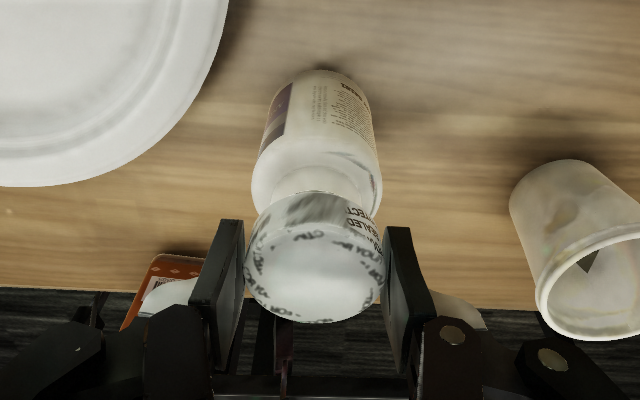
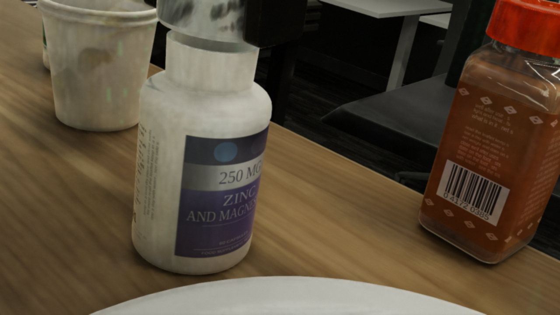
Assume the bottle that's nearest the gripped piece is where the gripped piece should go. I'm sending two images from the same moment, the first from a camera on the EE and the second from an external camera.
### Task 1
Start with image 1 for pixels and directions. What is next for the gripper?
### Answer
It's lined up and straight, so push it straight on.
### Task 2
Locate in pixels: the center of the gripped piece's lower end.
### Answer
[315, 240]
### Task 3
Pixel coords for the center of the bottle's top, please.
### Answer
[315, 231]
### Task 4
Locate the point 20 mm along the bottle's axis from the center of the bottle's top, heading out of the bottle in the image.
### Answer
[313, 277]
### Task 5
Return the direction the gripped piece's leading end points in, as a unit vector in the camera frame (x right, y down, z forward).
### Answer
[0.02, -0.59, 0.80]
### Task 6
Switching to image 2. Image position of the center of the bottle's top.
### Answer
[213, 39]
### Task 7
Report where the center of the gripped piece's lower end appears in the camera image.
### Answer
[215, 27]
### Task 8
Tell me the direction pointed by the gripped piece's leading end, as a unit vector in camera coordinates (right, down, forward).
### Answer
[-0.17, 0.89, 0.42]
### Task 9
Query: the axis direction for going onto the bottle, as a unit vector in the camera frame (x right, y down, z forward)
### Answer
[-0.16, 0.89, 0.43]
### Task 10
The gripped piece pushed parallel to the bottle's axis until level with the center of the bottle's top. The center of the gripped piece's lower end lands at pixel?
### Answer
[213, 39]
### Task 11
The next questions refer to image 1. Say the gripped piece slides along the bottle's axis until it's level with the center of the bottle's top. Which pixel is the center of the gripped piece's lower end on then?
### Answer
[315, 231]
